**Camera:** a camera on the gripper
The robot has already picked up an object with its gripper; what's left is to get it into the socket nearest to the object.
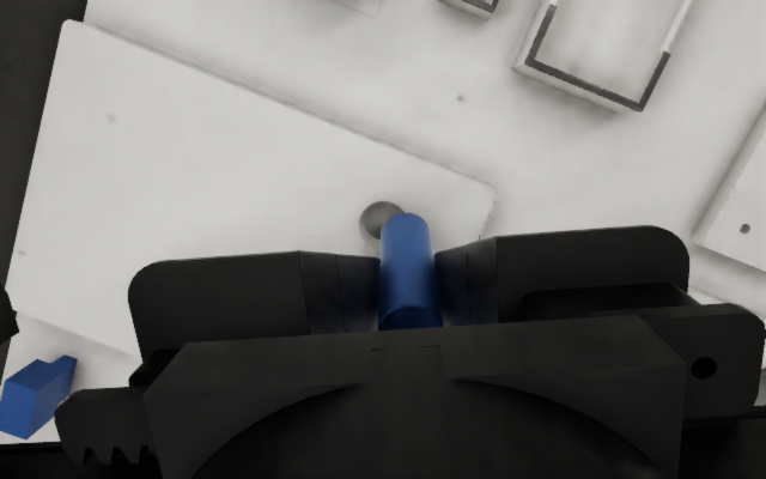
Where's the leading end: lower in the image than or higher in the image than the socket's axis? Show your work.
Leading end at (405, 233), socket at (383, 225)
Gap along the axis ≈ 5.2 mm
Pushed straight in, it lands at (405, 230)
Its miss has a component of 4.3 px toward the bottom of the picture
Scale that way ≈ 2.89 px/mm
Offset = 4.3 / 2.89 = 1.5 mm
So: lower
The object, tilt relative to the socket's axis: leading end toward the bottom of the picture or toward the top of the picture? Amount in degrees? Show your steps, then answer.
Leading end at (405, 233)
30 mm back along its center line: (406, 284)
If it were straight, that would be at (404, 258)
The difference has a component of 27.0 px toward the bottom of the picture
At about 3.49 px/mm, that's 27.0 / 3.49 = 7.7 mm
Its back end leans asin(7.7 / 30) = 15° that way, so its leading end points toward the top of the picture
So: up, 15°
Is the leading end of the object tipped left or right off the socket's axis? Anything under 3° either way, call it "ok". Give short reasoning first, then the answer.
Leading end at (405, 233)
30 mm back along its center line: (406, 284)
If it were straight, that would be at (404, 258)
The difference has a component of 3.0 px right
At about 3.64 px/mm, that's 3.0 / 3.64 = 0.8 mm
Its back end leans asin(0.8 / 30) = 2° that way, so its leading end points left
So: ok
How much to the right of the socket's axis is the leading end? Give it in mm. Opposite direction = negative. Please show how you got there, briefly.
Leading end at (405, 233), socket at (383, 225)
Gap along the axis ≈ 5.2 mm
Pushed straight in, it lands at (405, 230)
Its miss has a component of 22.2 px right
Scale that way ≈ 2.96 px/mm
Offset = 22.2 / 2.96 = 7.5 mm
So: +7.5
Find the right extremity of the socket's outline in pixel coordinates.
(408, 226)
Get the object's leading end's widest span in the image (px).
49 px
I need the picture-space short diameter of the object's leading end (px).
43 px
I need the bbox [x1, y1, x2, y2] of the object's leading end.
[381, 212, 429, 254]
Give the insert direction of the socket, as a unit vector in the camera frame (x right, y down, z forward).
[0.05, -0.24, 0.97]
